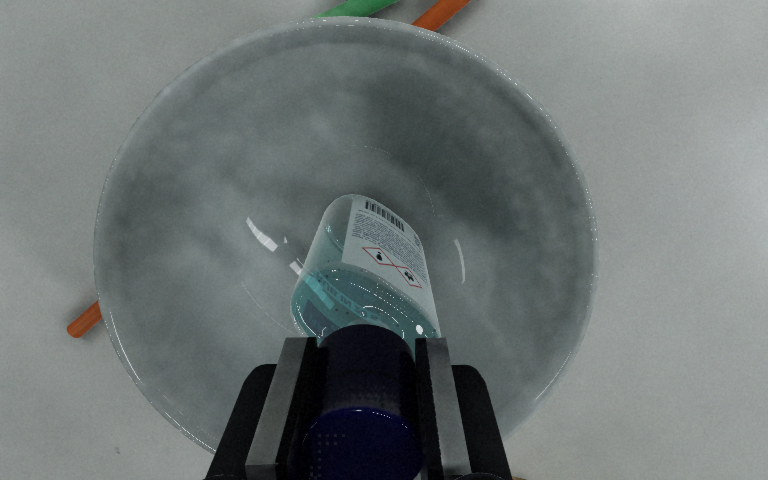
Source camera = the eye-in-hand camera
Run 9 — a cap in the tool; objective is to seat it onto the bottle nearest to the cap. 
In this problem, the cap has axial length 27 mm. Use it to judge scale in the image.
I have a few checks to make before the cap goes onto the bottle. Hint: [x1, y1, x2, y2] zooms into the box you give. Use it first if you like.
[190, 170, 470, 450]
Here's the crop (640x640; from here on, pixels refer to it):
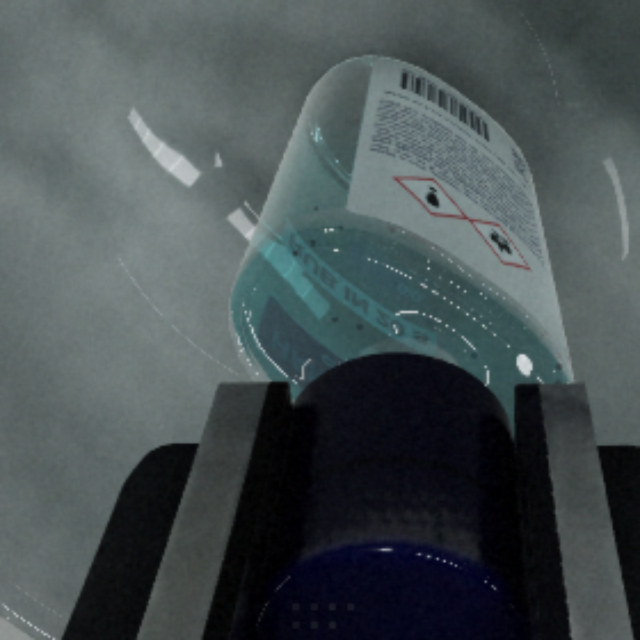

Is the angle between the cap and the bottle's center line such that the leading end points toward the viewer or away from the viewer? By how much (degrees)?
6° toward

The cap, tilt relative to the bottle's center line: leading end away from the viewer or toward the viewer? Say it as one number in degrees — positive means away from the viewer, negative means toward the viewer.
-6

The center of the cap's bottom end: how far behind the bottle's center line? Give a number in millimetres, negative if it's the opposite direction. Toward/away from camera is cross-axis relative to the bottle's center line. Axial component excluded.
-7.4

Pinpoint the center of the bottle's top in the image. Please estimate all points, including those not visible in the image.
[406, 392]

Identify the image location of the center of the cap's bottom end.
[397, 445]

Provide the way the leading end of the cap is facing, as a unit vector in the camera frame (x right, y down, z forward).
[-0.01, -0.44, 0.90]

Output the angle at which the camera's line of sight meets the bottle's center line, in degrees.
31

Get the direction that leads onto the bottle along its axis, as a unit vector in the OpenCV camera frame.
[0.00, -0.34, 0.94]

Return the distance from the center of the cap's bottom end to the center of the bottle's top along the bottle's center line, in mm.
22.5

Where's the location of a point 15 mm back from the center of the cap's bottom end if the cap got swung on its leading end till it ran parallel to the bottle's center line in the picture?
[392, 541]

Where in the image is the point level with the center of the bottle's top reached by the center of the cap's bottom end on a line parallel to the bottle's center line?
[404, 339]
